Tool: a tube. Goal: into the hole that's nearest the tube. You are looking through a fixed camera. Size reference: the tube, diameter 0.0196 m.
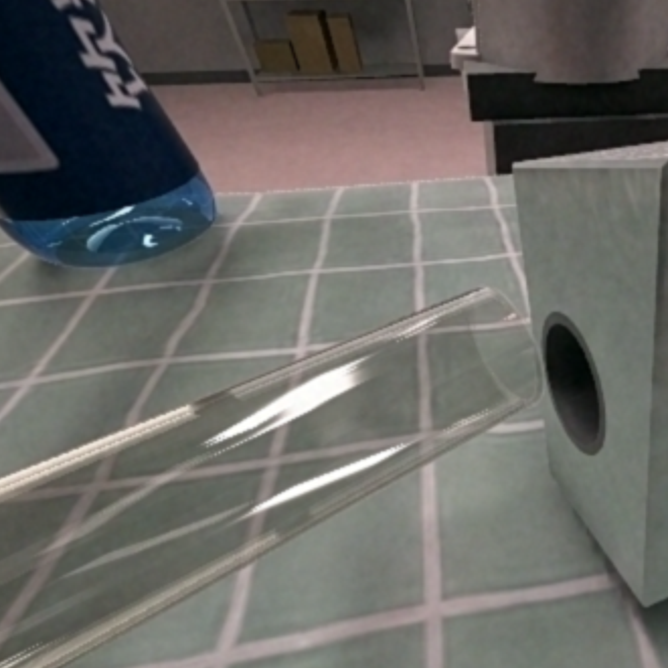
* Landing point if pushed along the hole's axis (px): (576, 330)
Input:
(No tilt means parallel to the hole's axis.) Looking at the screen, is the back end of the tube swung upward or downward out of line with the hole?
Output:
downward
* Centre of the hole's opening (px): (569, 386)
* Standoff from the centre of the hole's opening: 0.0118 m
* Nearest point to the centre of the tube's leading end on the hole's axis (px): (509, 403)
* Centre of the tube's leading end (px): (506, 348)
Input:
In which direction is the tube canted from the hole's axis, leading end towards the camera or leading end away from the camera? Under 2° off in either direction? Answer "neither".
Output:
Away
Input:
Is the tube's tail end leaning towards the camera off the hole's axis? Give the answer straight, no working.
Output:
Yes
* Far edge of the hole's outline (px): (550, 388)
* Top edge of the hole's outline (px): (553, 324)
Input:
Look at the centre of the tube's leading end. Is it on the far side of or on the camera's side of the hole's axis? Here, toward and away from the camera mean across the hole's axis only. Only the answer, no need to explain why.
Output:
Camera's side
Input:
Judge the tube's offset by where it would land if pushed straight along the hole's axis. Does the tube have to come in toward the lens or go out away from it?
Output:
out
